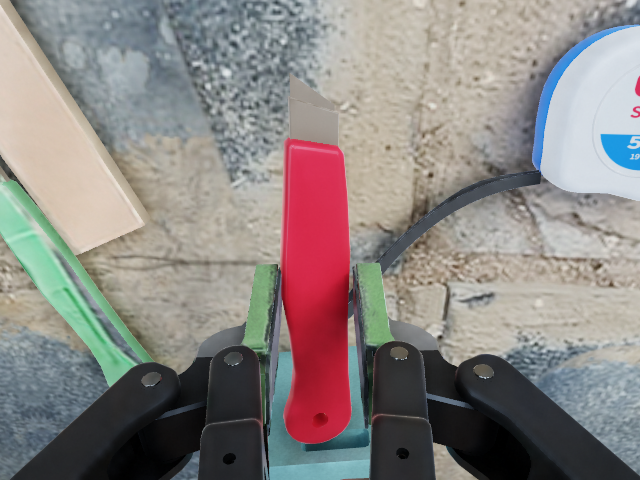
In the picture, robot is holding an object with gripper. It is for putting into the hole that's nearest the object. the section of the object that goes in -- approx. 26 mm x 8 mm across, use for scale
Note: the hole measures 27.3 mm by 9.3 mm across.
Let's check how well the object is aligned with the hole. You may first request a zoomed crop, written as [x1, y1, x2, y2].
[210, 180, 510, 480]
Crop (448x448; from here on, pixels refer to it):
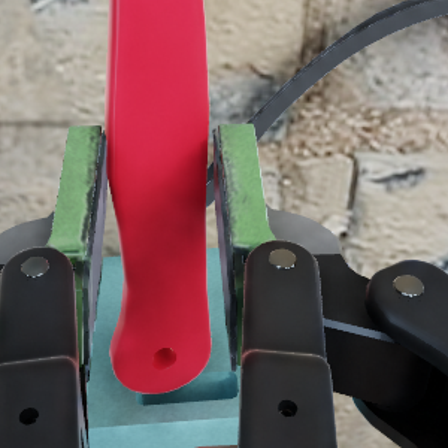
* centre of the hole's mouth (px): (186, 388)
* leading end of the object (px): (161, 383)
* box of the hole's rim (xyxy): [135, 370, 239, 406]
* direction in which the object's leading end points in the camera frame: [0.02, 0.87, 0.49]
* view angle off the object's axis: 39°
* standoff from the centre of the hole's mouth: 2.9 mm
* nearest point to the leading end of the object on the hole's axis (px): (185, 380)
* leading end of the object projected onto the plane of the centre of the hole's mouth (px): (162, 391)
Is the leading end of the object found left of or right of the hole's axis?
left
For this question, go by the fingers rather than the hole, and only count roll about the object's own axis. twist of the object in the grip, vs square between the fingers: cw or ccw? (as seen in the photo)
ccw
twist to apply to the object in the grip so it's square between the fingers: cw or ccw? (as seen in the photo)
cw
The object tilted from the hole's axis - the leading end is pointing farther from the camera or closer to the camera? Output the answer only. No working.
farther
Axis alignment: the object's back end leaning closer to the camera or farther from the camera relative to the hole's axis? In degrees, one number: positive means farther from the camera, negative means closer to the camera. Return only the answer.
-4
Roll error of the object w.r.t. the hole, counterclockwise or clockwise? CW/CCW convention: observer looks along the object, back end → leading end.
counterclockwise
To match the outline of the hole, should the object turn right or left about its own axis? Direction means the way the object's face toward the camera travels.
left
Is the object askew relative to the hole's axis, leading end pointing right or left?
left
